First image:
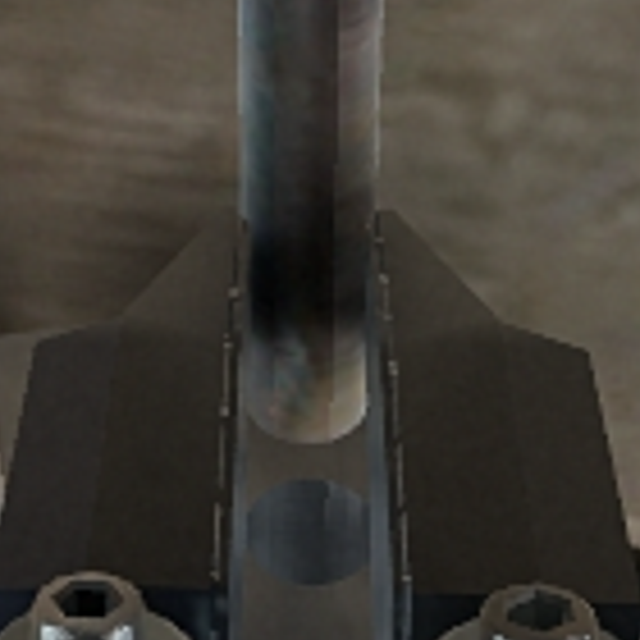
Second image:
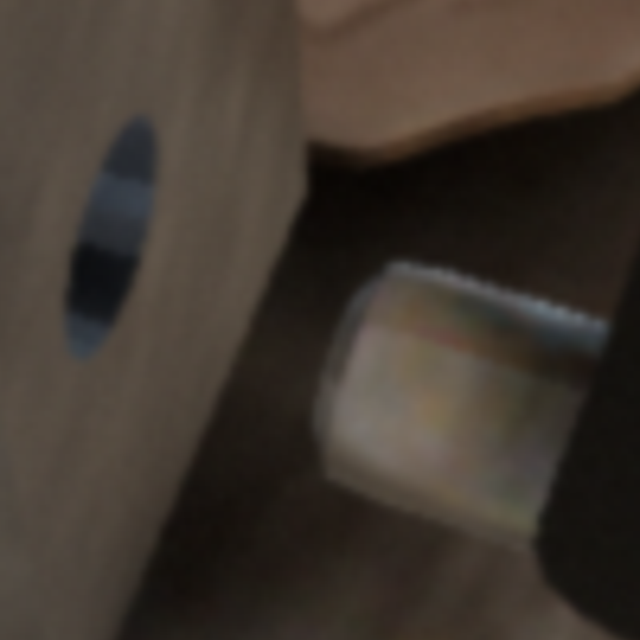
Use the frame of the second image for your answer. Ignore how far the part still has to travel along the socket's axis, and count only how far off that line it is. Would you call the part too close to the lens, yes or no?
No

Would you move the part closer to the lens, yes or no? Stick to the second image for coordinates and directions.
Yes

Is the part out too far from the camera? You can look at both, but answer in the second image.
Yes

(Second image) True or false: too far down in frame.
True

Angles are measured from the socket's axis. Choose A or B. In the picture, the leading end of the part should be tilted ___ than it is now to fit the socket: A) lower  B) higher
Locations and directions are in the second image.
A

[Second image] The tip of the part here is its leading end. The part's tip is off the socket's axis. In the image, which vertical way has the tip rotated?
Up

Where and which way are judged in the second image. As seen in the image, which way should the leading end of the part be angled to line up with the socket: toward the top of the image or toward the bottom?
bottom

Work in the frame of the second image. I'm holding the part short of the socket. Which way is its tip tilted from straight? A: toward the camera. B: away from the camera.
A

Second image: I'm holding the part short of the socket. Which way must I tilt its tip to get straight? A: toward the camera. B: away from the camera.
B

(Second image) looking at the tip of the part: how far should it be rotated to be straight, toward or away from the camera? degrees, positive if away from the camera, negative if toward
+3°
